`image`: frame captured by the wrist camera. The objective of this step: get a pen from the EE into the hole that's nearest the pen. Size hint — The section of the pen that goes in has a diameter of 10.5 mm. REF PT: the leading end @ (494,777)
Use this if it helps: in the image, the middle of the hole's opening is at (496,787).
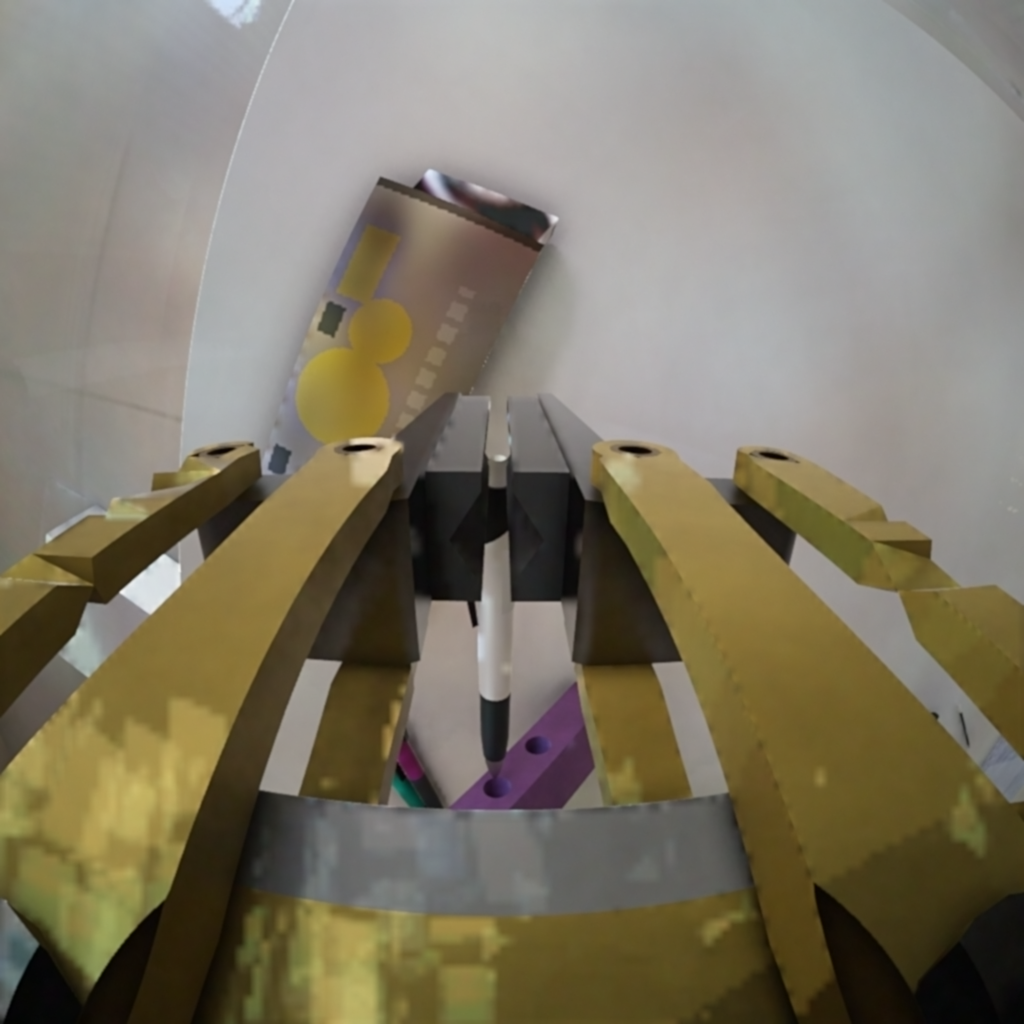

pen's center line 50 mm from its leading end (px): (495,698)
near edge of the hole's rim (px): (498,798)
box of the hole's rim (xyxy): [483, 777, 511, 798]
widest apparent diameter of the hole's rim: 28 px
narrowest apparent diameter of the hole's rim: 21 px
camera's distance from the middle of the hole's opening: 22.9 cm
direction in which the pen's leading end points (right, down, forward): [-0.03, 0.89, 0.45]
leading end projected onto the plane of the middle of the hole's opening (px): (496,787)
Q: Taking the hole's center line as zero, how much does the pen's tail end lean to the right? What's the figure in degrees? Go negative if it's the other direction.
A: +6
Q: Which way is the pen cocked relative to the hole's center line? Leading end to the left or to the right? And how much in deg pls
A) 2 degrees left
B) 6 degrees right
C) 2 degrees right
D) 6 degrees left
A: D
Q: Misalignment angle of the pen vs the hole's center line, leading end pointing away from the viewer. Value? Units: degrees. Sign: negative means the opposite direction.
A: +8
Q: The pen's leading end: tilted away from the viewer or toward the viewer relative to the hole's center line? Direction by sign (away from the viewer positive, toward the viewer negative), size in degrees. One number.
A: +8
